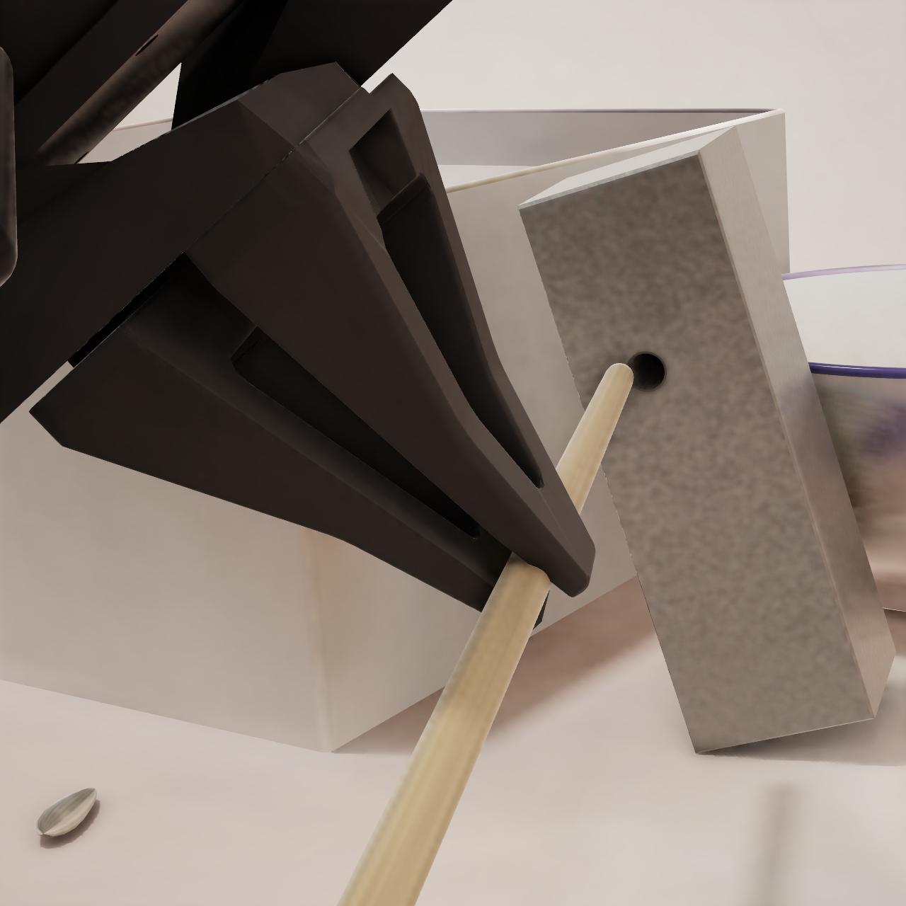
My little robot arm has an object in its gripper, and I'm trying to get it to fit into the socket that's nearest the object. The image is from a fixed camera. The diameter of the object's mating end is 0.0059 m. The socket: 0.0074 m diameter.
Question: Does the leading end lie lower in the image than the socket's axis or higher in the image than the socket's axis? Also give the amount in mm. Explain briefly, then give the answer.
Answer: Leading end at (620, 375), socket at (646, 371)
Gap along the axis ≈ 12.1 mm
Pushed straight in, it lands at (634, 361)
Its miss has a component of 9.5 px up in the image
Scale that way ≈ 4.86 px/mm
Offset = 9.5 / 4.86 = 2.0 mm
Answer: higher, 2.0 mm
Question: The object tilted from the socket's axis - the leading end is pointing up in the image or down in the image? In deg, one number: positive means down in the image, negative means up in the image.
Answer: -1
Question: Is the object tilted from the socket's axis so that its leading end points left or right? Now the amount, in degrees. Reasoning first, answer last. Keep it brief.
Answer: Leading end at (620, 375)
50 mm back along its center line: (585, 451)
If it were straight, that would be at (552, 442)
The difference has a component of 32.9 px right
At about 5.64 px/mm, that's 32.9 / 5.64 = 5.8 mm
Its back end leans asin(5.8 / 50) = 7° that way, so its leading end points left
Answer: left, 7°
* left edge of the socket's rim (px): (628, 370)
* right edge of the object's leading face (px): (634, 375)
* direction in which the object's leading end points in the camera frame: [0.20, -0.30, 0.93]
